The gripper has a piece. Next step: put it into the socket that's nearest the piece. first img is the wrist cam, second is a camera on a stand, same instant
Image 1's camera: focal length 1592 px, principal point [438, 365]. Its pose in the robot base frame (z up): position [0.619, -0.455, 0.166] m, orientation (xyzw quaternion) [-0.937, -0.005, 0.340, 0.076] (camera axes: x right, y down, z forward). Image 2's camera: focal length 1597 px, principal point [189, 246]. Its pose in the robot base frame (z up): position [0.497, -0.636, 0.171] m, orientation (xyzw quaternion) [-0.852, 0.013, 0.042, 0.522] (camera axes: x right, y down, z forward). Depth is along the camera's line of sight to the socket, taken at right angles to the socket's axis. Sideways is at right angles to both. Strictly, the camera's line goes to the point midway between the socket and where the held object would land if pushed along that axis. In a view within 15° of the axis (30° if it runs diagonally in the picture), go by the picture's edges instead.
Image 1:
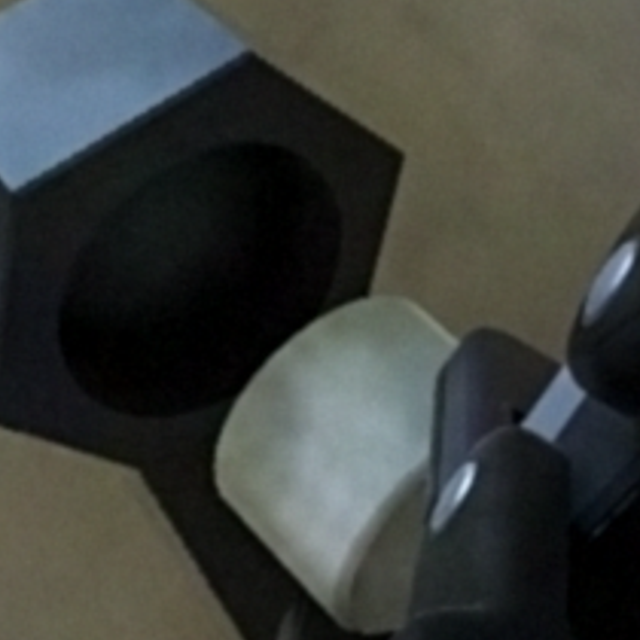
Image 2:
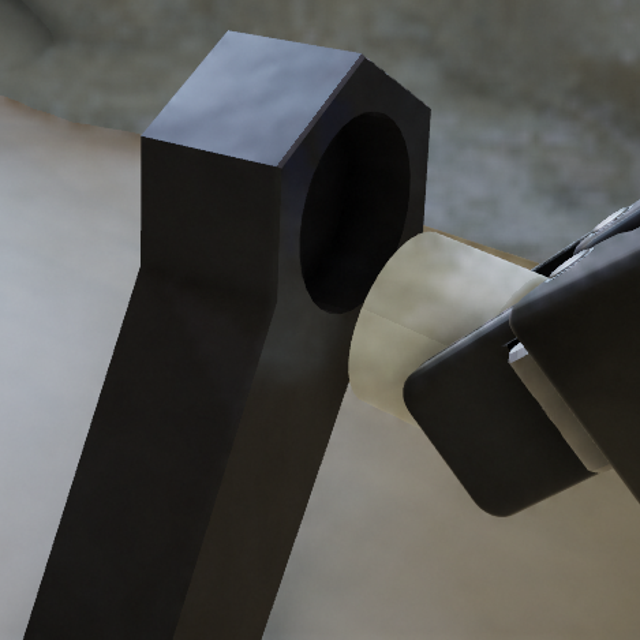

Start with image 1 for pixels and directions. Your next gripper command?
Tilt the piece's tail end 8° toward the camera, pivoting on its leading end. Shift the piece 13.0 mm toward the camera. Then push it straight in.
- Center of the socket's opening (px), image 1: [207, 285]
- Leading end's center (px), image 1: [327, 407]
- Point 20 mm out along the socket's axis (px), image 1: [324, 407]
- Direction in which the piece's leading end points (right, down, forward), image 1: [-0.64, -0.59, 0.48]
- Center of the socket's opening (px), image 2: [357, 213]
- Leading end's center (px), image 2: [401, 317]
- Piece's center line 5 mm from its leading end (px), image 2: [431, 331]
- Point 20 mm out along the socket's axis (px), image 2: [482, 243]
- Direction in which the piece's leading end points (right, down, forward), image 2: [-0.77, -0.35, 0.53]
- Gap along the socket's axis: 9.9 mm
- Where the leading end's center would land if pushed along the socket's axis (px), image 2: [341, 301]
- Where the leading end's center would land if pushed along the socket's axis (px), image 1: [273, 350]

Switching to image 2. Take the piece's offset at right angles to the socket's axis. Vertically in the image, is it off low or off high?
Low

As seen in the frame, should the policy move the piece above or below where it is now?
Above
